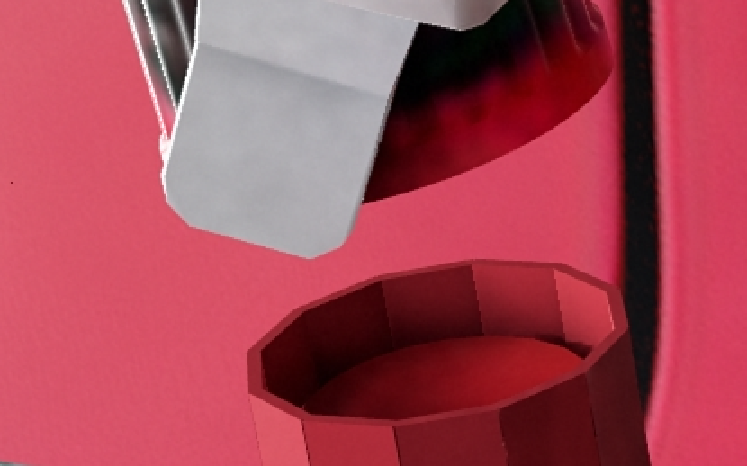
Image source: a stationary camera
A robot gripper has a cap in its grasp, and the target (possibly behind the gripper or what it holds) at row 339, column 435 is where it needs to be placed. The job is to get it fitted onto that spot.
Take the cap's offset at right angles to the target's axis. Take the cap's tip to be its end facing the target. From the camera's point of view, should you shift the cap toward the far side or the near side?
The near side
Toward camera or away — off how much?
1.6 mm away from the camera.
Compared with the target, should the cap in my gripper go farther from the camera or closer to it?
It should go closer to the camera.
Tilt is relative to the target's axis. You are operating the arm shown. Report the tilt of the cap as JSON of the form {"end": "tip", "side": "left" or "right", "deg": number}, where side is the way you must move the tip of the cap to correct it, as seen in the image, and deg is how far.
{"end": "tip", "side": "left", "deg": 7}
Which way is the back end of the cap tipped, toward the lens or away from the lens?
Away from the lens
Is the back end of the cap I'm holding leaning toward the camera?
No.
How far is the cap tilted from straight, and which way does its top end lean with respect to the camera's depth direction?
2 degrees, top end away from the camera
